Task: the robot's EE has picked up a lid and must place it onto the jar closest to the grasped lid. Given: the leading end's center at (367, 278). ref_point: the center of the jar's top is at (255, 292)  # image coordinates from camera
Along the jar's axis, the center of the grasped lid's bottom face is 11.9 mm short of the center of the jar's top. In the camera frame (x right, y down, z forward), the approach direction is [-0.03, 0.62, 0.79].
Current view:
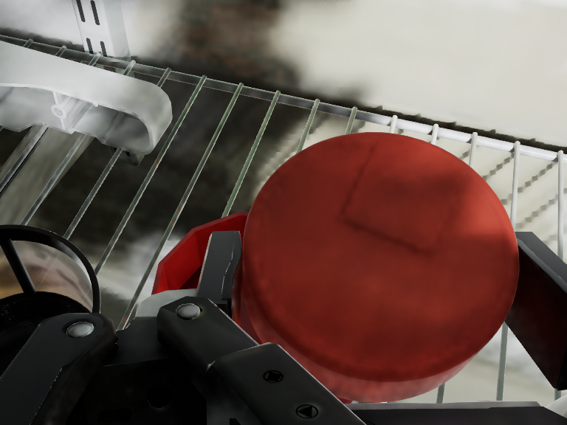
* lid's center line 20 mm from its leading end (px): (378, 246)
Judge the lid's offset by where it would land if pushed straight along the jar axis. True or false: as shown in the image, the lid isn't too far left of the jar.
True
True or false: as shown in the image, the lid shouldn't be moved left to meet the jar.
False
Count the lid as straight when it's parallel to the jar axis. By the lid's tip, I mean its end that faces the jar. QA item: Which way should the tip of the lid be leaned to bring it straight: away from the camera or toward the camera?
The tip should be leaned 11° toward the camera.
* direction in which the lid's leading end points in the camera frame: [-0.01, 0.46, 0.89]
